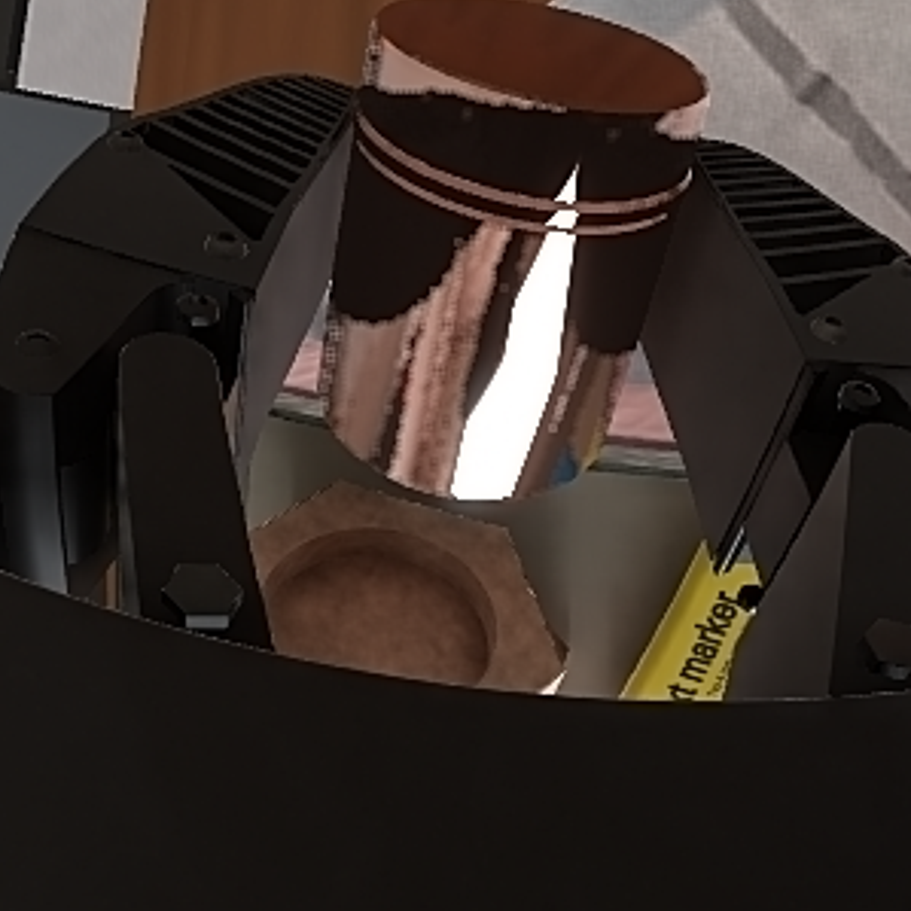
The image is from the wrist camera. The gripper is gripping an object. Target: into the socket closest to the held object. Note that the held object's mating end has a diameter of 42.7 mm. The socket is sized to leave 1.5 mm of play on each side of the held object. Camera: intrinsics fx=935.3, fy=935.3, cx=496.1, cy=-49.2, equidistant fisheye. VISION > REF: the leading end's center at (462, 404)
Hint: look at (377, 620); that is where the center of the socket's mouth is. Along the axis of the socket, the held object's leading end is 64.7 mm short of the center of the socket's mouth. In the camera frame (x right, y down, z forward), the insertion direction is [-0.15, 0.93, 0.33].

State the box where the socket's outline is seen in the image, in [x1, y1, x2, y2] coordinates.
[256, 528, 497, 722]
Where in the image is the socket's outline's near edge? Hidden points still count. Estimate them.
(357, 721)
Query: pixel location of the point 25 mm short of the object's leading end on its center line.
(495, 264)
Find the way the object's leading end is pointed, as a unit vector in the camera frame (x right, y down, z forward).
[-0.19, 0.96, 0.19]
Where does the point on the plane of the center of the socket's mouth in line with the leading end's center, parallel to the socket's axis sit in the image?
(419, 614)
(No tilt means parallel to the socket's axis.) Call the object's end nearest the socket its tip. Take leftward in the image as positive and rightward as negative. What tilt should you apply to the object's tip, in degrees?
-2°
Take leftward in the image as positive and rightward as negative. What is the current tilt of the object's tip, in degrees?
2°
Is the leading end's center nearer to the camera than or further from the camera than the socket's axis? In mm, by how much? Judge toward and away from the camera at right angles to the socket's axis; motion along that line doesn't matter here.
3.0 mm further
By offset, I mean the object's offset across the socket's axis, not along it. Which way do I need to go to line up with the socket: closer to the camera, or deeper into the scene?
Closer to the camera.
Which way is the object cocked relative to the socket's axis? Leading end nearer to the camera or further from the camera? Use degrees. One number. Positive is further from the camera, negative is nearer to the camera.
-8
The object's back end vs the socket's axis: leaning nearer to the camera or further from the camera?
Further
